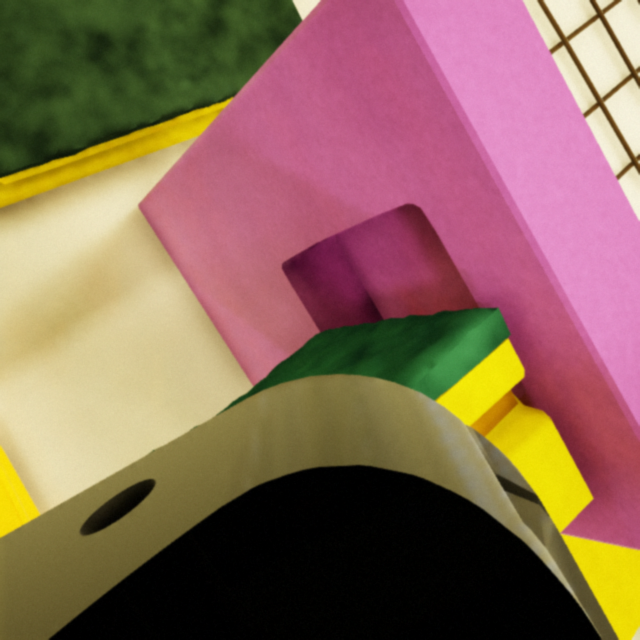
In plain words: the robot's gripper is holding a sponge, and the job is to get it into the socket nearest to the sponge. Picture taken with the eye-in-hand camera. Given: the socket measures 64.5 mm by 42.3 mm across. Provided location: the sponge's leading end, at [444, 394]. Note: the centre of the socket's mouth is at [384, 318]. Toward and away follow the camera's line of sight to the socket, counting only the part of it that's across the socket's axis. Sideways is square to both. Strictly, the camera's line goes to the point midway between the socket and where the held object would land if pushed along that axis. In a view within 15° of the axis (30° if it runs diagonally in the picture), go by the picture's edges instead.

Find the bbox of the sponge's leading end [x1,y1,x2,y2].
[327, 300, 603, 492]
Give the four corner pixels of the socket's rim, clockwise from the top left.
[276, 261], [416, 197], [531, 397], [362, 400]
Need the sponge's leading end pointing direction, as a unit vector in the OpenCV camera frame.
[0.74, -0.53, 0.41]
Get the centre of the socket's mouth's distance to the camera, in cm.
16.5 cm
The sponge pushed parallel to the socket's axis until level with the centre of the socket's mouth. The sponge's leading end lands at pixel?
[452, 388]
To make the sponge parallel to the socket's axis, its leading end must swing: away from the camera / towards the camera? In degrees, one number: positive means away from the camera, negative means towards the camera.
0
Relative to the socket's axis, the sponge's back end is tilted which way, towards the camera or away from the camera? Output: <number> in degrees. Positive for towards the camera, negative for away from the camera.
0
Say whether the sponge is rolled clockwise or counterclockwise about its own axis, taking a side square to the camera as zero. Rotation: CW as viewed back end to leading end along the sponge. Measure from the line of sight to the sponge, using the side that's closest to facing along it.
Clockwise
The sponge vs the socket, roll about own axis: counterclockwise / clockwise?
Clockwise
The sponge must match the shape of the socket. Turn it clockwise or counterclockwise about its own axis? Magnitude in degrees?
Counterclockwise, 2°
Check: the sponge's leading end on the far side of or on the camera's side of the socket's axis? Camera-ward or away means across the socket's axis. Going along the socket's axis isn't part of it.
Camera's side
